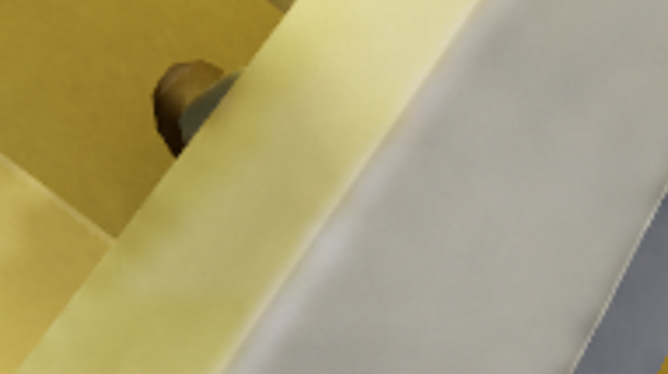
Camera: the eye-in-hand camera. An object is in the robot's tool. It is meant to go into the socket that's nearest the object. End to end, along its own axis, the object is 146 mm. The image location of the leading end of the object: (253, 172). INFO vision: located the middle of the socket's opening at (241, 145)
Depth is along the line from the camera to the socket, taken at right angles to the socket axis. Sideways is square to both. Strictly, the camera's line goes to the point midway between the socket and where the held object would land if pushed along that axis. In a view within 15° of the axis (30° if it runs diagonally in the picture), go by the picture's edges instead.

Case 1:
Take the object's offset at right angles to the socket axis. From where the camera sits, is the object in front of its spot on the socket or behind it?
in front
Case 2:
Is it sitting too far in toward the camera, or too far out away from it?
Too far in toward the camera
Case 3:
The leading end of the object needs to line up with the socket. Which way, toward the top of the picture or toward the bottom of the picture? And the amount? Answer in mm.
Up, 2 mm
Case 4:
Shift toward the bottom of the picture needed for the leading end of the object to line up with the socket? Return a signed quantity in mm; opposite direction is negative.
-2
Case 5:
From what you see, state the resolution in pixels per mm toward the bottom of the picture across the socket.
14.2
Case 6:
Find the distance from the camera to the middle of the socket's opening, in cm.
13.2 cm
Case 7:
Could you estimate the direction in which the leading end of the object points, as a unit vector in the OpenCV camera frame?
[-0.52, 0.39, 0.76]
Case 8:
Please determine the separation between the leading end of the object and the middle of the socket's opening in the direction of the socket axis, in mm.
3 mm
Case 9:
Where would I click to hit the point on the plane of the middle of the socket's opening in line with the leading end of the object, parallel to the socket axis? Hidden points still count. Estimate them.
(233, 186)
